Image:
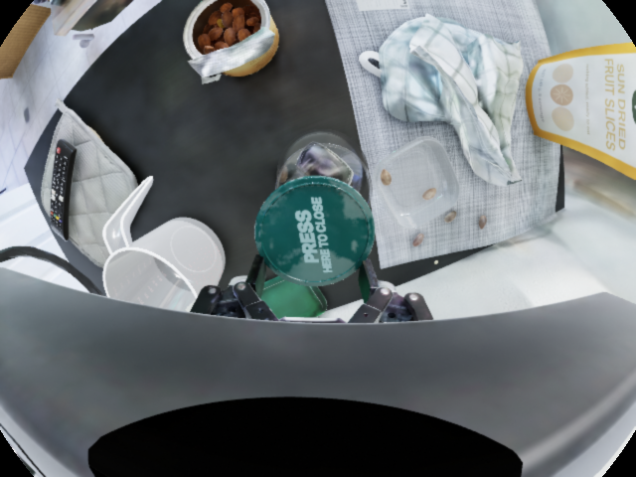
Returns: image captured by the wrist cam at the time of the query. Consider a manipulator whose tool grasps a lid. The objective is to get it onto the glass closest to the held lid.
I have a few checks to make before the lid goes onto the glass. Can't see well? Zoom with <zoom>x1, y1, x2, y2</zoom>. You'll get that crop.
<zoom>150, 100, 450, 400</zoom>
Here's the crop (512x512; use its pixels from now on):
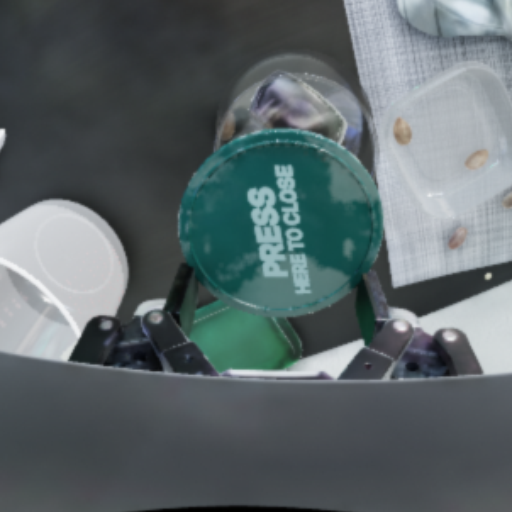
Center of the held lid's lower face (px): (280, 228)
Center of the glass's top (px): (297, 156)
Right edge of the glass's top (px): (380, 156)
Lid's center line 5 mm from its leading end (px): (280, 233)
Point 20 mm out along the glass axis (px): (298, 170)
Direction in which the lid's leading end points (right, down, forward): [-0.01, -0.44, 0.90]
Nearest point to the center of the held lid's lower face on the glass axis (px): (297, 162)
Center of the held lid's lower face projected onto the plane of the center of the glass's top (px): (281, 220)
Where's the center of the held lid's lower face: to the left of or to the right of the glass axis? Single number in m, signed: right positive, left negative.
-0.007
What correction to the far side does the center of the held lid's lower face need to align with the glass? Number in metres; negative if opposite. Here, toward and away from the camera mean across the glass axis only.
-0.029
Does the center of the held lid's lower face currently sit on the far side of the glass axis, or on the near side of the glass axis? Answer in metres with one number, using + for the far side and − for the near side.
0.029
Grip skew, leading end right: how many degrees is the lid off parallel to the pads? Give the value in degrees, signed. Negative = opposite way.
0
